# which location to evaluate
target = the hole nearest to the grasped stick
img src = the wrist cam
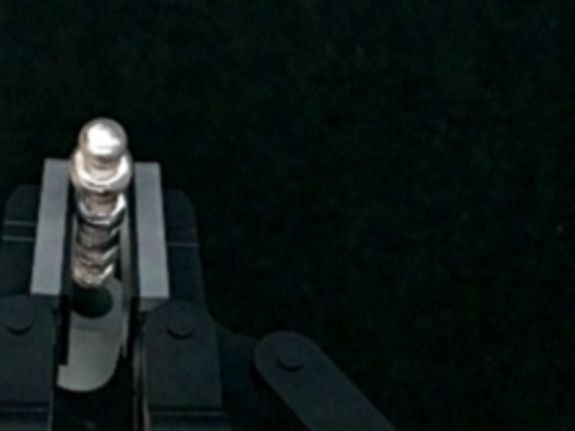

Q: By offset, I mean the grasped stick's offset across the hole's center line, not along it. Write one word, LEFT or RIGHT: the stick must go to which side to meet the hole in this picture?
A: RIGHT

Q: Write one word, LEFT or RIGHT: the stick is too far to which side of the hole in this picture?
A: LEFT

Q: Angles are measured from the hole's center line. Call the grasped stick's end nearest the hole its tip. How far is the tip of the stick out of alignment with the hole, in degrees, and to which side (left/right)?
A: 2.0 degrees, right

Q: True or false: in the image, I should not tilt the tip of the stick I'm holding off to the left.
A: False

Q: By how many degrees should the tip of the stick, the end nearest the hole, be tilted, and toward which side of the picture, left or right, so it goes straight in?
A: 2.0° to the left

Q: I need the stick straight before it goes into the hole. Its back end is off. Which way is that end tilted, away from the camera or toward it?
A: Toward the camera.

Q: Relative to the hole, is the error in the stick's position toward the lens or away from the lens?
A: Away from the lens

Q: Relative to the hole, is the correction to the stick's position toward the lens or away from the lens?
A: Toward the lens

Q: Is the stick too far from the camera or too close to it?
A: Too far from the camera, by 5.3 mm.
